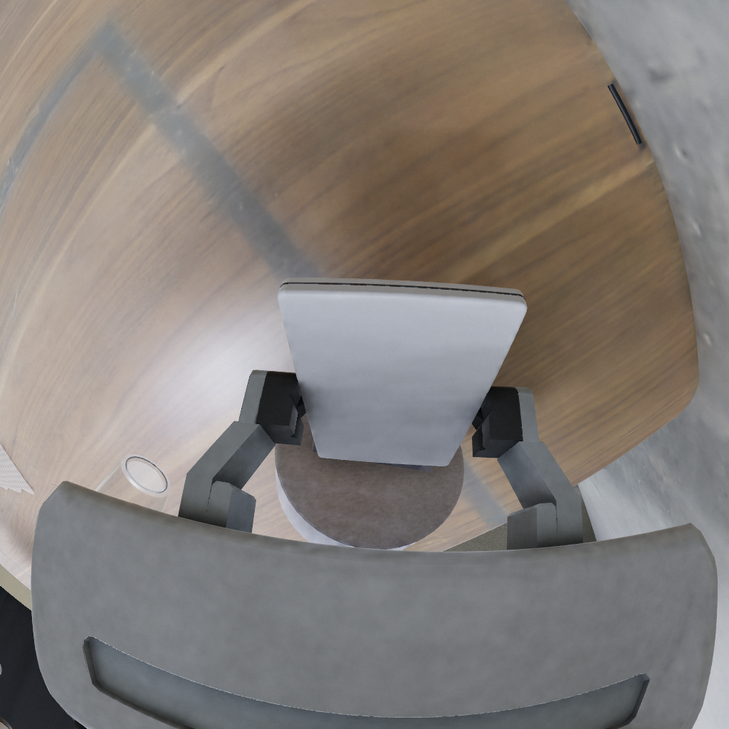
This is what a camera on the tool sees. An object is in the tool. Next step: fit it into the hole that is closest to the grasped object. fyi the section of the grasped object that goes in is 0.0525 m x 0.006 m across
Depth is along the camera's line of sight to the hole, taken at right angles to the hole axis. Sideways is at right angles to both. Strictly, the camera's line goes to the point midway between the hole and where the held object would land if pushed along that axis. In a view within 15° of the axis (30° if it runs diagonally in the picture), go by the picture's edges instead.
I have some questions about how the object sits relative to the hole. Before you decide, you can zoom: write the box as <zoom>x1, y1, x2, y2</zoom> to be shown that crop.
<zoom>170, 170, 580, 580</zoom>
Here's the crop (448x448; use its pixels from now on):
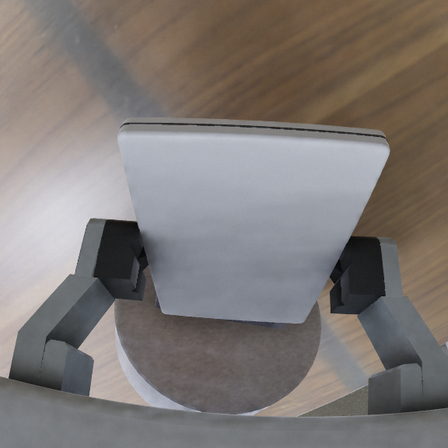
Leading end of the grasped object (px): (232, 313)
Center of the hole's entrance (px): (223, 307)
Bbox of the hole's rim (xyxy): [154, 283, 287, 329]
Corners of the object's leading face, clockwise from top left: (164, 300), (300, 311), (300, 325), (161, 314)
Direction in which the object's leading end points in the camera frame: [-0.03, 0.64, 0.77]
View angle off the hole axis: 28.2 degrees
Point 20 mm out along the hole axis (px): (235, 286)
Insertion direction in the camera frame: [-0.20, 0.62, 0.76]
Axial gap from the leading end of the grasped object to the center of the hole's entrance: 22.0 mm
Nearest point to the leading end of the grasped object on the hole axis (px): (236, 283)
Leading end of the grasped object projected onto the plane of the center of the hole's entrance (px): (218, 335)
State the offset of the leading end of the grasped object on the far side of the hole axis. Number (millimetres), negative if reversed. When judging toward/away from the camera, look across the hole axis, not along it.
-12.2
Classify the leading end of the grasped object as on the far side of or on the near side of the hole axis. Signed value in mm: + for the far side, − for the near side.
-12.2
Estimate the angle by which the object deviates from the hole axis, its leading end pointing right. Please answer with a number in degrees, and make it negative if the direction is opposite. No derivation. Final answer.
9.4
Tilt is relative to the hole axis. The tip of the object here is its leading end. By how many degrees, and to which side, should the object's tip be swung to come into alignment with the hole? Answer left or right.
9.4 degrees, left
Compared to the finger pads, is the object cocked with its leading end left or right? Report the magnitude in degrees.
1.2 degrees left
